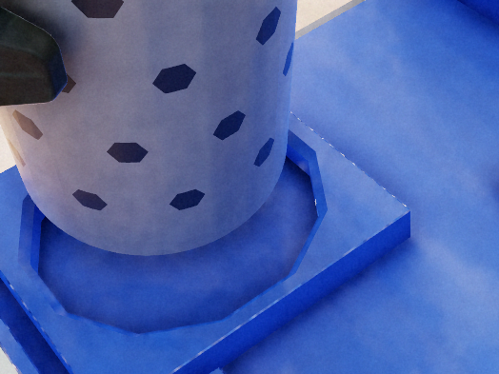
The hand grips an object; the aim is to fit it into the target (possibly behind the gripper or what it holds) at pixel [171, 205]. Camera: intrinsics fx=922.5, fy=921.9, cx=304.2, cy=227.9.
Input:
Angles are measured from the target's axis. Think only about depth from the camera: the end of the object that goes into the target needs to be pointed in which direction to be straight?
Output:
Toward the camera

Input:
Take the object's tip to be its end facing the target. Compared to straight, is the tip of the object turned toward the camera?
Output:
No

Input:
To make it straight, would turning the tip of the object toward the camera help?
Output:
Yes

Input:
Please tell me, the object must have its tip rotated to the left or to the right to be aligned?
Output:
To the right.

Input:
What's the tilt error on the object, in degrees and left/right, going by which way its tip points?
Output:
5° left

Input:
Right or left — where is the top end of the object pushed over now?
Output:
It is pushed over to the right.

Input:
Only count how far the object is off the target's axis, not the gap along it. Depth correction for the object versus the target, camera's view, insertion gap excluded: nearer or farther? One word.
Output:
nearer

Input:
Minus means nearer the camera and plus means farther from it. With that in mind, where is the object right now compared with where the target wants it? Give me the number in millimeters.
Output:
+12.3 mm

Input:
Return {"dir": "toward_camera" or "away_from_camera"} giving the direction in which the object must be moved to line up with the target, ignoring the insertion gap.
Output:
{"dir": "toward_camera"}
